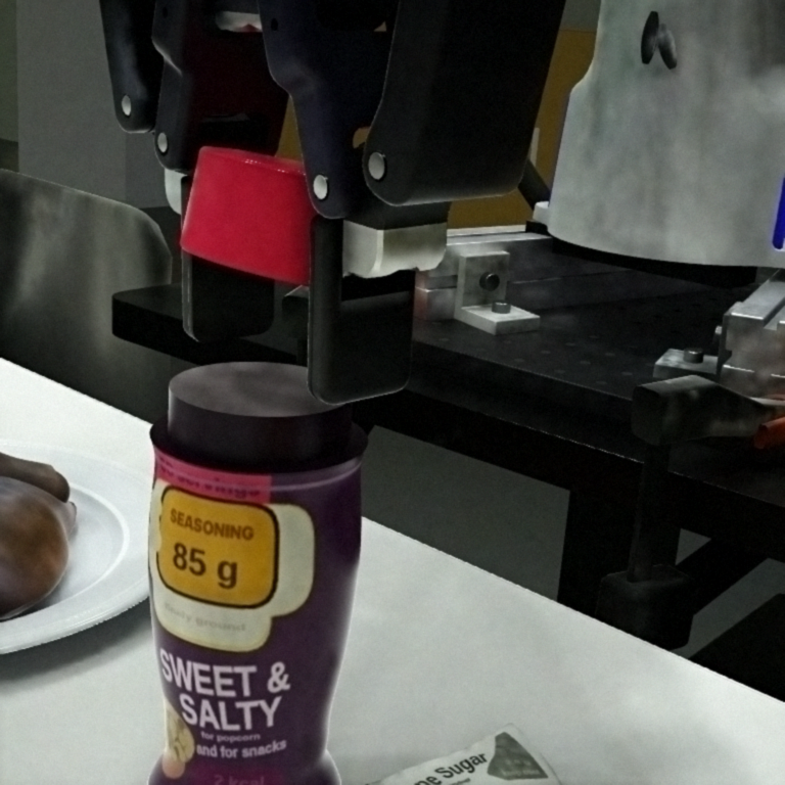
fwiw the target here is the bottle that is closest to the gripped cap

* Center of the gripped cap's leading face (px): [293, 270]
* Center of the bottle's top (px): [261, 387]
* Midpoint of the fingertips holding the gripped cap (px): [290, 372]
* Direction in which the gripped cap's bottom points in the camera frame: [-0.23, 0.96, 0.18]
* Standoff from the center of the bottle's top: 30 mm
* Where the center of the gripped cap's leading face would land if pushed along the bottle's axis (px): [287, 400]
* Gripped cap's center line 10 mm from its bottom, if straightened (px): [295, 224]
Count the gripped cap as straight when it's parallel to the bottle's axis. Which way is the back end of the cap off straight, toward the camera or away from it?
Away from the camera, by 6°.
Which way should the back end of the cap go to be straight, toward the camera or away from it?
Toward the camera, by 6°.
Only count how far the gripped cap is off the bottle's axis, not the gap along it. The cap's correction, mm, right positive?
-6 mm
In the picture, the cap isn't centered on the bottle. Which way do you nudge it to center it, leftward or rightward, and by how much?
Leftward, 6 mm
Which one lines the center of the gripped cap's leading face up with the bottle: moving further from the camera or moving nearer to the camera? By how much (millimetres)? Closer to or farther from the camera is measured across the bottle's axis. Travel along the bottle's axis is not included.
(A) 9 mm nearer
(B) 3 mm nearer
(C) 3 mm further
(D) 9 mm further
D
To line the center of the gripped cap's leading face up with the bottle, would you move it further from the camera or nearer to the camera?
Further
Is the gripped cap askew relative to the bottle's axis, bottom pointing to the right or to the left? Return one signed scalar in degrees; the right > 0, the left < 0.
-10
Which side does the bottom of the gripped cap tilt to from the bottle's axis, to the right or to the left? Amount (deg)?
10° left
